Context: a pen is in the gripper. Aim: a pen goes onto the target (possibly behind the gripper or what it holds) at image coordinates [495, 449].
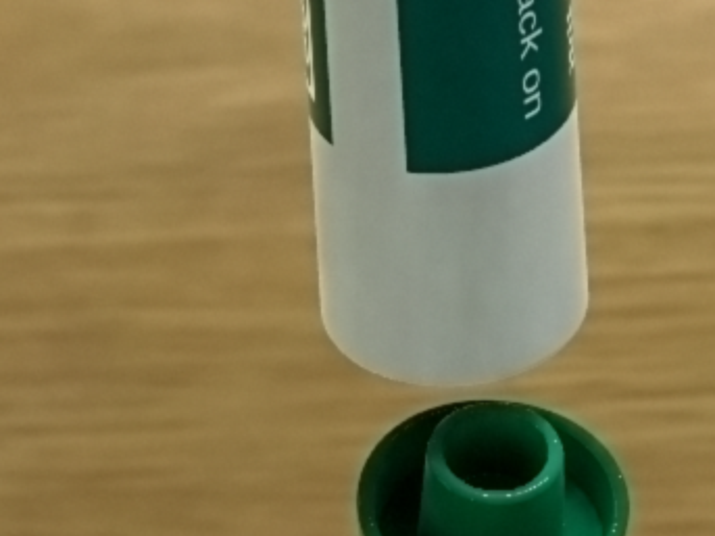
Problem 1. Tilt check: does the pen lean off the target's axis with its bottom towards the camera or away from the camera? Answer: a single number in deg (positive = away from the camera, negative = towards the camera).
-11
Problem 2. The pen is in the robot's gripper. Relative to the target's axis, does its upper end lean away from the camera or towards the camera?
away
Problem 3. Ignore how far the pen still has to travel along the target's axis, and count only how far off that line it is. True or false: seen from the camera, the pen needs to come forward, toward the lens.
True
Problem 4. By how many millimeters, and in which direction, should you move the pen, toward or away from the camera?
8.7 mm toward the camera
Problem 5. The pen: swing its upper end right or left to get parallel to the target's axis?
right
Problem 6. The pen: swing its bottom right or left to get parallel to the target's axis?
left
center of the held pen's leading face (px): [455, 310]
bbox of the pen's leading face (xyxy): [322, 231, 587, 390]
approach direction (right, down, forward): [-0.06, 0.71, 0.70]
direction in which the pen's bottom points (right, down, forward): [0.02, 0.83, 0.56]
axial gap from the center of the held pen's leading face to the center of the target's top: 0.0043 m
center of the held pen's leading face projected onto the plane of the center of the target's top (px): [453, 352]
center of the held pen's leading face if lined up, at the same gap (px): [497, 407]
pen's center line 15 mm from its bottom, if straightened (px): [461, 157]
